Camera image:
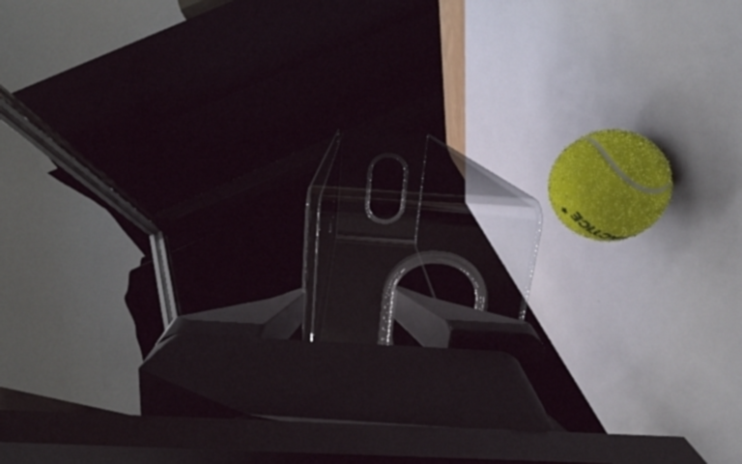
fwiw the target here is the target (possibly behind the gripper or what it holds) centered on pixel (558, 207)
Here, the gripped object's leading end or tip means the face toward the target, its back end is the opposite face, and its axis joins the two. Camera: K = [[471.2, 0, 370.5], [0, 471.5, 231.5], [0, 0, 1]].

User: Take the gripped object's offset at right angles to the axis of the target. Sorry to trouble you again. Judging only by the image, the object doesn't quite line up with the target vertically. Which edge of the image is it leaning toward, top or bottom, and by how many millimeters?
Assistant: Top, 11.3 mm

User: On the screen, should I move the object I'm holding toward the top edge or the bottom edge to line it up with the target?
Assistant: bottom

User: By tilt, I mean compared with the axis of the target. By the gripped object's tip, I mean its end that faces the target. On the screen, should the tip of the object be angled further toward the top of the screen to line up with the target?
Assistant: Yes

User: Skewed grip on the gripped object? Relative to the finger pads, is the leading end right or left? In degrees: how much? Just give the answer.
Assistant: 89° right

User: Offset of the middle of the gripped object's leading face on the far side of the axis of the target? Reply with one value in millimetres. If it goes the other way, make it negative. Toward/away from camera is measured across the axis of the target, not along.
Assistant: -2.0

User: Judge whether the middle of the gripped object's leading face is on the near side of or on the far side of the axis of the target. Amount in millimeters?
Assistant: 2.0 mm to the near side

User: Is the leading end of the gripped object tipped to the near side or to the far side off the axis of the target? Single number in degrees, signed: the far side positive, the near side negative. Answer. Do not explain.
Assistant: 4

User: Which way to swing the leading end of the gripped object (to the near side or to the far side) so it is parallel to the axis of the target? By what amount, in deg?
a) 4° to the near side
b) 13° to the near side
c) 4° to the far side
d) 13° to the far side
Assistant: a

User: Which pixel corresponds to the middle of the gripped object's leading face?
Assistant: (449, 235)

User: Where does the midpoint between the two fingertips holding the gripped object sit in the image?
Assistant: (348, 303)

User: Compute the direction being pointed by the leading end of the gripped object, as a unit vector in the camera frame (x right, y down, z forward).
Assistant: [1.00, 0.07, 0.05]

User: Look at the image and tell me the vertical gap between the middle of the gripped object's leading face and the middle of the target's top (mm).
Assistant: 67.0

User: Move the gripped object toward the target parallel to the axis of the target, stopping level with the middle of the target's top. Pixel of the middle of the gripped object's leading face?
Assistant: (551, 189)
